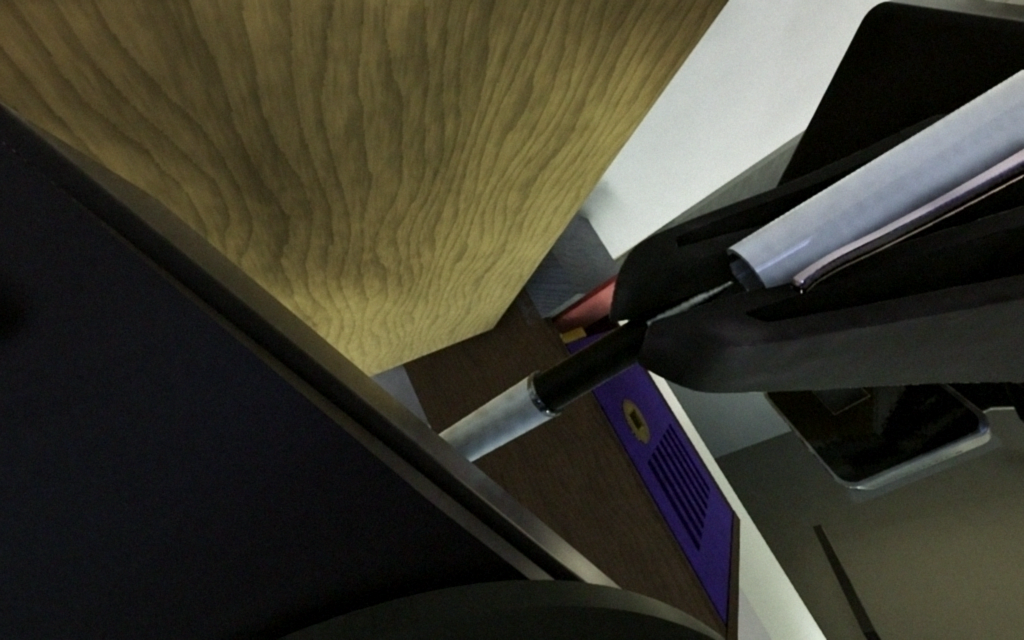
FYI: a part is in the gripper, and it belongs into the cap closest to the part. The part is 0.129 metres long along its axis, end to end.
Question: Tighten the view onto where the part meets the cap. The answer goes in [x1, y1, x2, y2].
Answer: [550, 190, 790, 430]
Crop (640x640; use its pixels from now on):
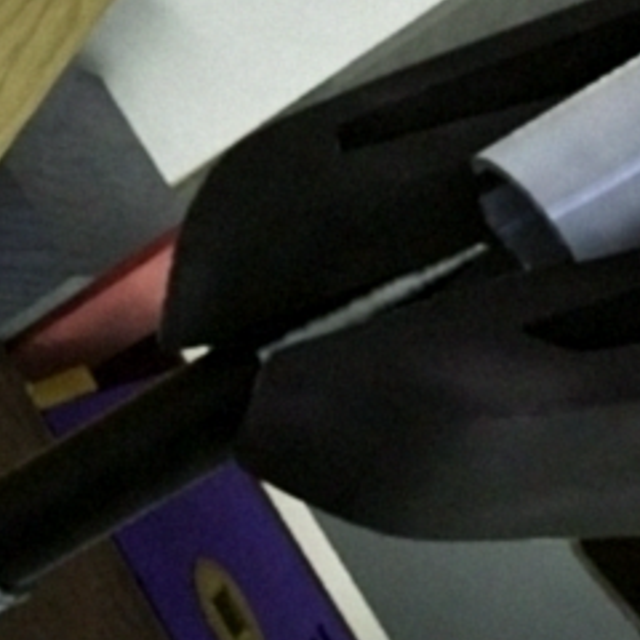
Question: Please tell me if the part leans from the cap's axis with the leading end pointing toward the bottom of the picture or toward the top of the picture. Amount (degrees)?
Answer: Up, 0.6 degrees
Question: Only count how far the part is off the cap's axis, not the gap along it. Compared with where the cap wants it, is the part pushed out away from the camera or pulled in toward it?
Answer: Pulled in
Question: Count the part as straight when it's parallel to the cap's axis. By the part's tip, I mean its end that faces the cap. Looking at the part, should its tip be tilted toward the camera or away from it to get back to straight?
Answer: away
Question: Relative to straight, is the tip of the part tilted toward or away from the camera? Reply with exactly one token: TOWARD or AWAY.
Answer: TOWARD
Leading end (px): (488, 245)
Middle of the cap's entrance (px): (521, 226)
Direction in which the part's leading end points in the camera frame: [0.69, -0.53, -0.49]
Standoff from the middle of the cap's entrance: 2.1 mm
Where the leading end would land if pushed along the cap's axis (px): (525, 224)
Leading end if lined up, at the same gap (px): (484, 247)
